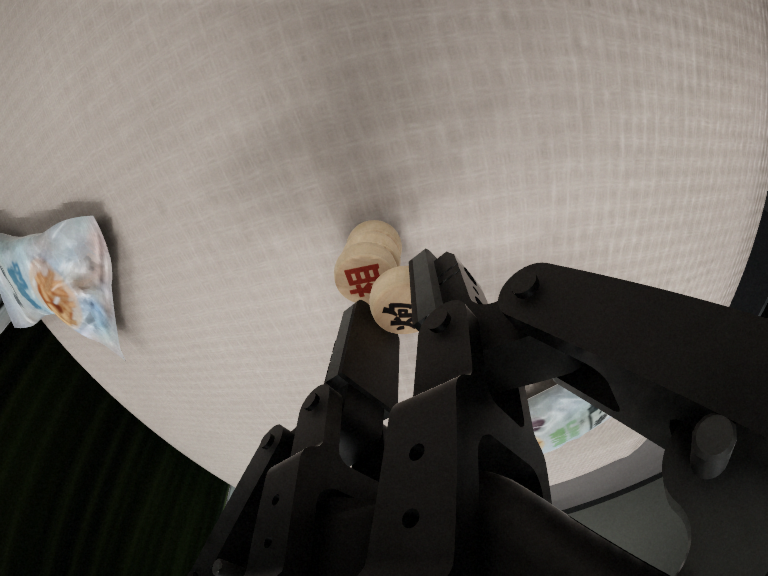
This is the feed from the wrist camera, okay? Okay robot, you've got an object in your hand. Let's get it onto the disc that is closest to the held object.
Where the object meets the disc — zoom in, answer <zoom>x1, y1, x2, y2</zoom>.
<zoom>290, 200, 500, 410</zoom>
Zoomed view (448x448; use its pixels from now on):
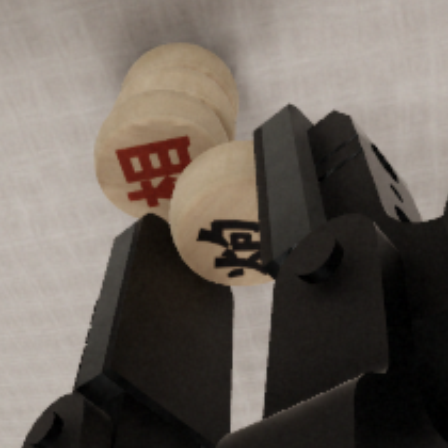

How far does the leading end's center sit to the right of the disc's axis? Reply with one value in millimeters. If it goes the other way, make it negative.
14.0

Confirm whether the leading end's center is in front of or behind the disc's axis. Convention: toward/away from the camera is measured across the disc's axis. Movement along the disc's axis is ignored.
in front

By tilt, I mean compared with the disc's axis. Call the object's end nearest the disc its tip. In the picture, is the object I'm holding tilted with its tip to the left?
Yes

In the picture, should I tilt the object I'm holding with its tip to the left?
No
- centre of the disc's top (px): (160, 175)
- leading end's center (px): (242, 194)
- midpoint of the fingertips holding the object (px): (242, 233)
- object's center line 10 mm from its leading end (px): (249, 234)
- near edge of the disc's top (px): (158, 118)
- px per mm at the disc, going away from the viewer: 4.6
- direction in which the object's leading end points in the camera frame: [-0.07, -0.61, 0.79]
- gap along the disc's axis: 6.3 mm
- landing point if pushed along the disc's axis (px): (240, 172)
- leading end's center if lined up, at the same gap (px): (158, 197)
